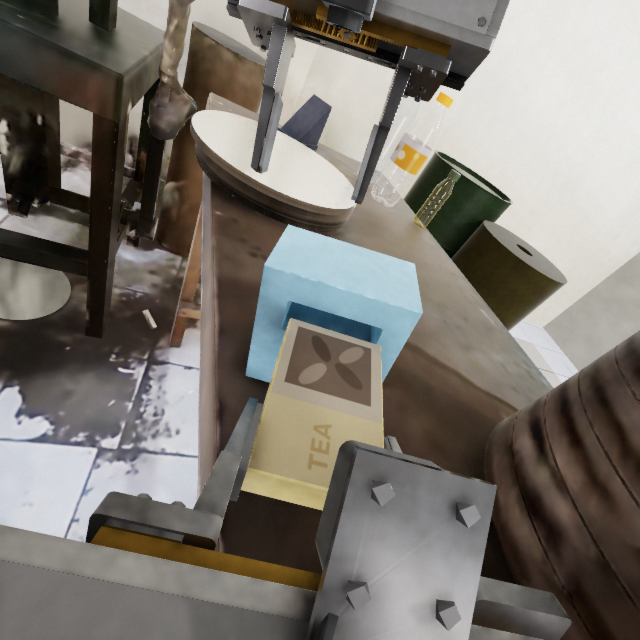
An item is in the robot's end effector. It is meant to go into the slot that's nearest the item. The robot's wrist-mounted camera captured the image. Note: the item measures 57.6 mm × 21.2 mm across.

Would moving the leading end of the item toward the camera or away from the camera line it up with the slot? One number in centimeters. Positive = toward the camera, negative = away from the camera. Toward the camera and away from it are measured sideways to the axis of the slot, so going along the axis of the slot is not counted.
0.4

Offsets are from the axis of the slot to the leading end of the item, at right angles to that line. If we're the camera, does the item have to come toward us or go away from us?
toward us

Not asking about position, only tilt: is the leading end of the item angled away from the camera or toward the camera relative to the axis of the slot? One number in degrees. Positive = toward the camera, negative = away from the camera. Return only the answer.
3

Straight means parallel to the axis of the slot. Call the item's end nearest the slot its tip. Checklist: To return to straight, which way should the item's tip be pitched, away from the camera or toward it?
The tip should be pitched 3° away from the camera.

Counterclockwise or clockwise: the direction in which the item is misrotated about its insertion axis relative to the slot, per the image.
clockwise

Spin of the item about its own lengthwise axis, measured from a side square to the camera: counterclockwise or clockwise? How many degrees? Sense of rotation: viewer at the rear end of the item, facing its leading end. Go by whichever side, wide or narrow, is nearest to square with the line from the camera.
Clockwise, 13 degrees

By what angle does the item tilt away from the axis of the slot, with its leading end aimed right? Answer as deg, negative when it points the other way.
-2

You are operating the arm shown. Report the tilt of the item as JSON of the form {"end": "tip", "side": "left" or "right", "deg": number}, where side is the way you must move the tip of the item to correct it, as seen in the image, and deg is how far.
{"end": "tip", "side": "right", "deg": 2}

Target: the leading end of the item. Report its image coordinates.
[331, 342]

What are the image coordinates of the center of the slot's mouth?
[330, 329]

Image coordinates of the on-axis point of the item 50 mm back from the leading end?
[321, 413]

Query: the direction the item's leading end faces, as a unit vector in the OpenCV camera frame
[0.12, -0.65, 0.75]

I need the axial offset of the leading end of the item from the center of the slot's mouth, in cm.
0.8 cm

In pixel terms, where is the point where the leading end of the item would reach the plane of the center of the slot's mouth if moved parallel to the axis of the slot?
[332, 334]

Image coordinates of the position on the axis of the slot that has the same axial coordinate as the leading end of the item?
[329, 337]
